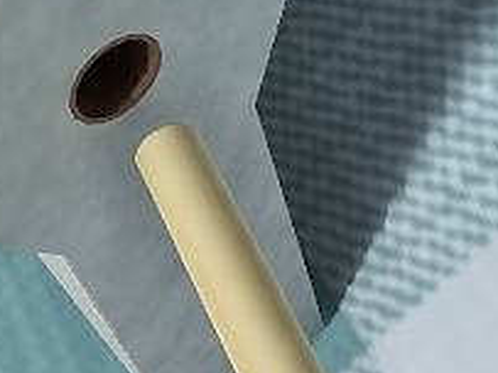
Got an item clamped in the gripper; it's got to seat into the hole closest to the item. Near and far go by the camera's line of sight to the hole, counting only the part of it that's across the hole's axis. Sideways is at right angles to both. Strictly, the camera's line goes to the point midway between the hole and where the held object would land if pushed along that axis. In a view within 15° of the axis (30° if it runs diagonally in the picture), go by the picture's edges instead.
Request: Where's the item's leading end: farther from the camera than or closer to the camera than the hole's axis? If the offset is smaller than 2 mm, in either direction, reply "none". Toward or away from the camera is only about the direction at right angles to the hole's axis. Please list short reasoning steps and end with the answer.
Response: Leading end at (164, 142), hole at (116, 79)
Gap along the axis ≈ 3.0 mm
Pushed straight in, it lands at (140, 116)
Its miss has a component of 43.7 px farther from the camera
Scale that way ≈ 7.95 px/mm
Offset = 43.7 / 7.95 = 5.5 mm
=> farther
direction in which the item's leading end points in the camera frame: [-0.38, -0.64, 0.67]
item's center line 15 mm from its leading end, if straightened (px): (300, 287)
